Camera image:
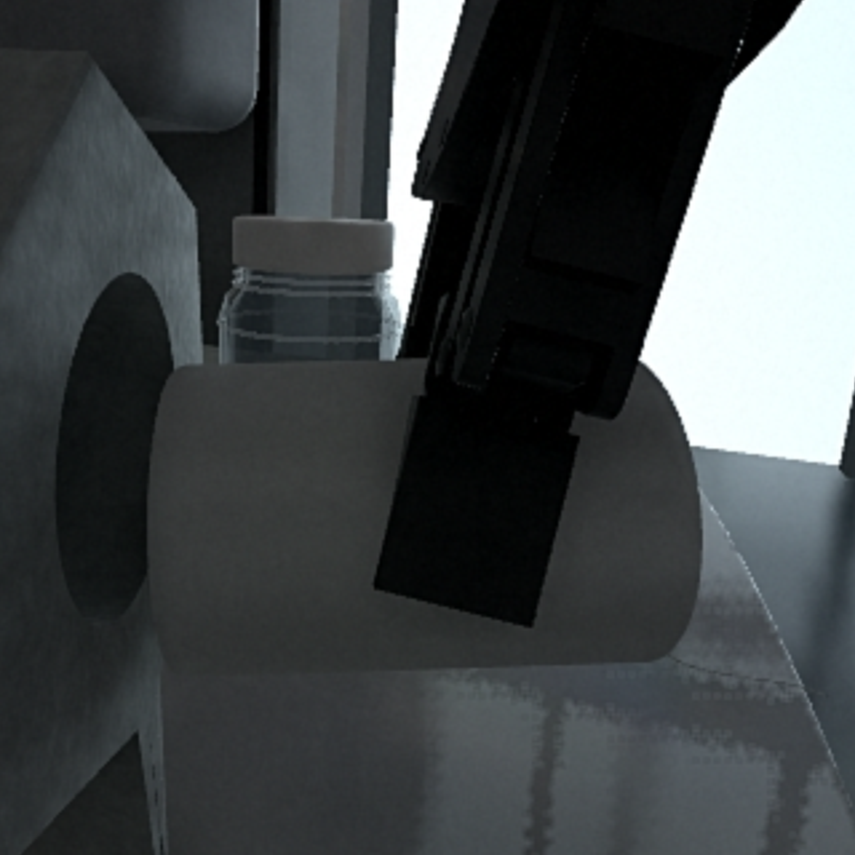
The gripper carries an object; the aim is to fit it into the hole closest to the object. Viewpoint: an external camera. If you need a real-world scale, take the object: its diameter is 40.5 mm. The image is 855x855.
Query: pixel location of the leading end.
[178, 516]

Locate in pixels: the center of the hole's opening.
[128, 445]

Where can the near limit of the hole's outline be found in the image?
[58, 431]

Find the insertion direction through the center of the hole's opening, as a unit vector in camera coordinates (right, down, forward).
[-1.00, -0.05, 0.06]

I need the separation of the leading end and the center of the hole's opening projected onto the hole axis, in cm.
0.44 cm

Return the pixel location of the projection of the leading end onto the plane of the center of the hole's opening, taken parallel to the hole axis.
[146, 513]

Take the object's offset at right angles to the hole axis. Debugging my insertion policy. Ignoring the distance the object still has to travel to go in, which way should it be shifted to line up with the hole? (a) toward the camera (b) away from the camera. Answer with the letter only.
a

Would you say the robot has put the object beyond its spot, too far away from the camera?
Yes

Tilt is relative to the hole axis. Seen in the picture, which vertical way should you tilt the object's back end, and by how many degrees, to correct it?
Down, 5°

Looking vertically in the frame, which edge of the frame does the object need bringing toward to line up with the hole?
The top edge

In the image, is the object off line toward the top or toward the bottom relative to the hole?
Toward the bottom

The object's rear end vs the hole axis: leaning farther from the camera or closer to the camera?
Farther
